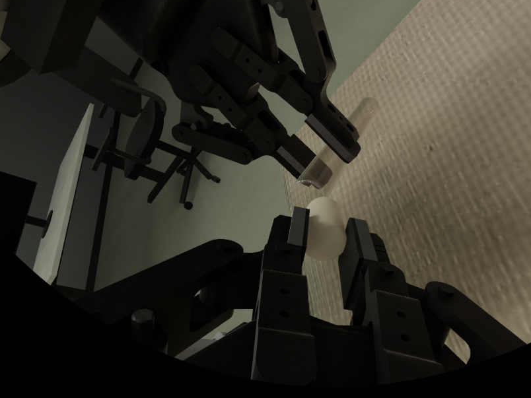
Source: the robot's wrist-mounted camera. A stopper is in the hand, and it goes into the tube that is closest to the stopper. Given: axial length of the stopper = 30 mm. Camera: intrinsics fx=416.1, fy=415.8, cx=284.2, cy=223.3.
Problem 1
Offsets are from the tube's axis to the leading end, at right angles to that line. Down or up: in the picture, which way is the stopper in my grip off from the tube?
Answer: up
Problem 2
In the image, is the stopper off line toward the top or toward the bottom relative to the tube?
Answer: Toward the top
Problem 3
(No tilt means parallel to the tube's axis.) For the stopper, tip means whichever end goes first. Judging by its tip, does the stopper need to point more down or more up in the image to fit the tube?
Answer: up
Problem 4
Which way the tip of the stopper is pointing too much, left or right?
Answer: It points too much to the left.
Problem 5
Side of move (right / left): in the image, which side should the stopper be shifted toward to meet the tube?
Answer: Left
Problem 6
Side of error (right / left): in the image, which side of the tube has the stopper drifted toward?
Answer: Right
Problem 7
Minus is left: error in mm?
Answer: 14 mm
